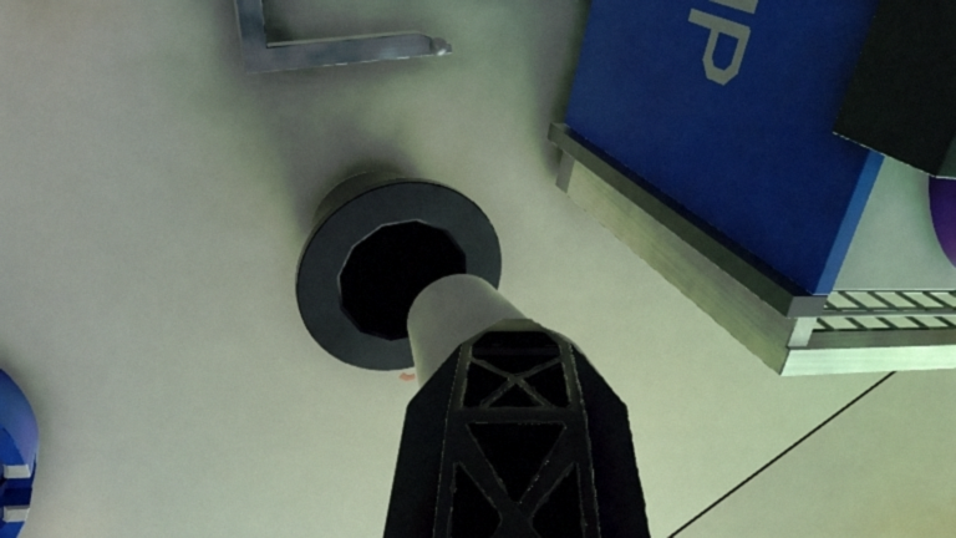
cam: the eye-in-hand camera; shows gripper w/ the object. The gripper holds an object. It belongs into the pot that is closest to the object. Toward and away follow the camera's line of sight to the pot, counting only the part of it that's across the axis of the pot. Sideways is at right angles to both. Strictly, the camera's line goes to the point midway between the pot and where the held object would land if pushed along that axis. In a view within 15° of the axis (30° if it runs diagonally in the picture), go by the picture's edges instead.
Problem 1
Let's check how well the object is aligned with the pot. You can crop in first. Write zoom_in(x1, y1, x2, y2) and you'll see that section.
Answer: zoom_in(280, 130, 580, 430)
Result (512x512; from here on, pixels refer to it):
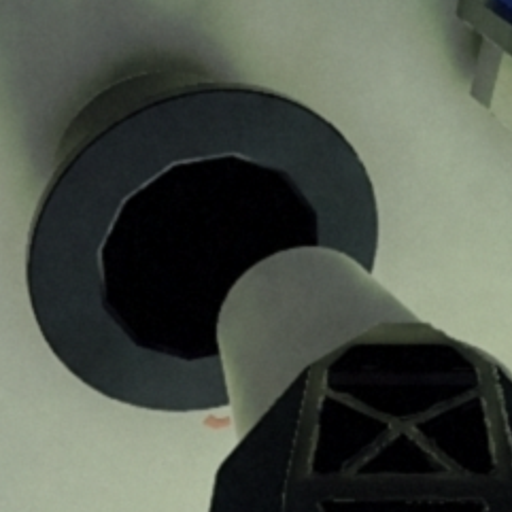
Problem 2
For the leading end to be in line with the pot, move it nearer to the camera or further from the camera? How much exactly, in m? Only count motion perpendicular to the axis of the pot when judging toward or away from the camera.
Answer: Further, 0.0036 m
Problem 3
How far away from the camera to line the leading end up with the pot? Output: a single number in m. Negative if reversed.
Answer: 0.0036
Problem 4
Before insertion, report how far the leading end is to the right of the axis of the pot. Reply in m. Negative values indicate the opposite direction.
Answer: 0.0054
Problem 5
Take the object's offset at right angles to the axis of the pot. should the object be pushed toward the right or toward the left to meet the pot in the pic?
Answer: toward the left
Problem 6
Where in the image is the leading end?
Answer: (297, 319)
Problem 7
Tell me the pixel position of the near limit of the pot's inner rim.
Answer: (158, 176)
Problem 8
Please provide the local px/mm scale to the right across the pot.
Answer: 7.3
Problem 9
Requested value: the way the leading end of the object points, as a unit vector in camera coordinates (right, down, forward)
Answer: [-0.30, -0.44, 0.84]
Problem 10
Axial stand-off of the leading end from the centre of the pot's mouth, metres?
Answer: 0.0280 m
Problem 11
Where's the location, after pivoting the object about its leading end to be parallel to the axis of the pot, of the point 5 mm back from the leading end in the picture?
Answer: (311, 340)
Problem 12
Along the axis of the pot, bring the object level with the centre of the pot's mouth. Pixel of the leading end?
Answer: (232, 220)
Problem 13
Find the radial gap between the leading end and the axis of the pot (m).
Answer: 0.0064 m
